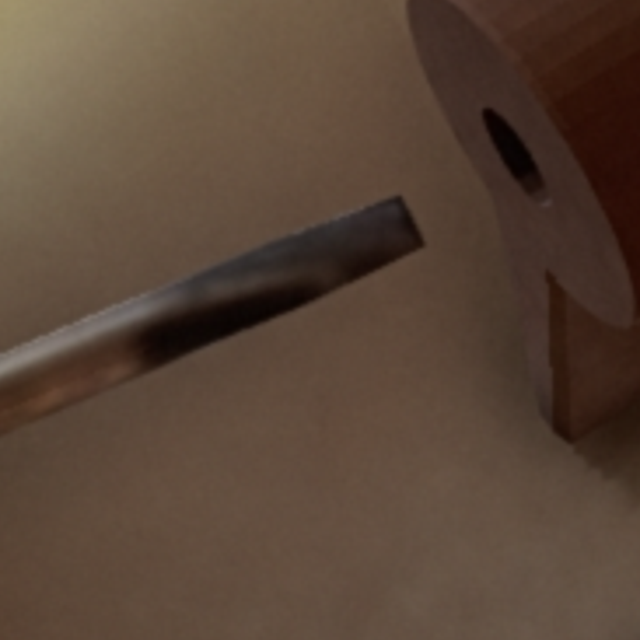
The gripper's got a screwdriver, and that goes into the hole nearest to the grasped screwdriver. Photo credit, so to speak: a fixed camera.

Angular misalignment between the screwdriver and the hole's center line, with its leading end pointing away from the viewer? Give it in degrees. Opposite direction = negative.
0

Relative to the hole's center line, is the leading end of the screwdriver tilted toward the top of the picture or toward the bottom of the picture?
down

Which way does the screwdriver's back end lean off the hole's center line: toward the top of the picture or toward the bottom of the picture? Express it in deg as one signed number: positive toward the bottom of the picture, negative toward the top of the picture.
-9
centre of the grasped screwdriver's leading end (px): [413, 219]
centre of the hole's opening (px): [515, 157]
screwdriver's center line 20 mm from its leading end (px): [132, 339]
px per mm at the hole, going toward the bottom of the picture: 15.0
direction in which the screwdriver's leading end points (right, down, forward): [0.92, -0.37, 0.14]
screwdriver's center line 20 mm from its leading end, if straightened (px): [154, 381]
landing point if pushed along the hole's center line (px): [516, 155]
